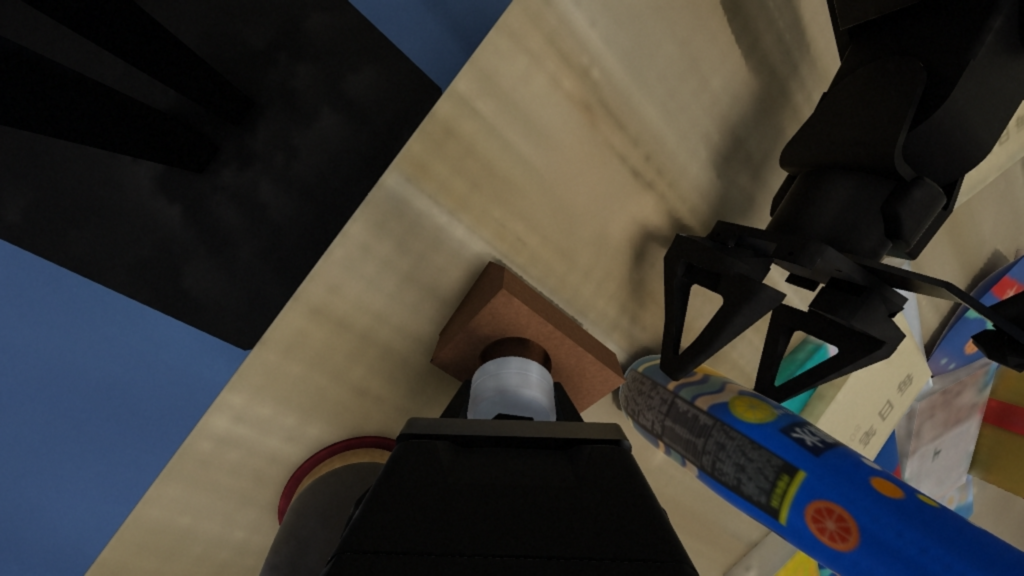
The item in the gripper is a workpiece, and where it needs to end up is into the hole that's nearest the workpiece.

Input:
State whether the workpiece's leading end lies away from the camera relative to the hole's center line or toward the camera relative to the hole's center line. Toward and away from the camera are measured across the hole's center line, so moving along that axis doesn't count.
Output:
toward
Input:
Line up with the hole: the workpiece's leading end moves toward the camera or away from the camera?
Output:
away
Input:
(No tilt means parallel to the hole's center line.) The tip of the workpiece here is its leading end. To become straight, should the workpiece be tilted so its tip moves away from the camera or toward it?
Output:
It should be tilted so its tip moves away from the camera.
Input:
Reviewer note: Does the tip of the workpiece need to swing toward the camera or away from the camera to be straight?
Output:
The tip needs to swing 4° away from the camera.
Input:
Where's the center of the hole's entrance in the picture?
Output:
x=514, y=366
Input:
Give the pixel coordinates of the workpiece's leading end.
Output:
x=512, y=385
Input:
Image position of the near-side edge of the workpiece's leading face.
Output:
x=513, y=355
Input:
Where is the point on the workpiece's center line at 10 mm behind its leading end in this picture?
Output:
x=512, y=401
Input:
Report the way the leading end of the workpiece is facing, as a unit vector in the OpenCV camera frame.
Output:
[0.02, -0.54, 0.84]
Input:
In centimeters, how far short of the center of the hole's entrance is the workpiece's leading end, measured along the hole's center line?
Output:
2.3 cm
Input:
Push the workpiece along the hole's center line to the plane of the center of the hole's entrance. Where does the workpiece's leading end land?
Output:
x=513, y=355
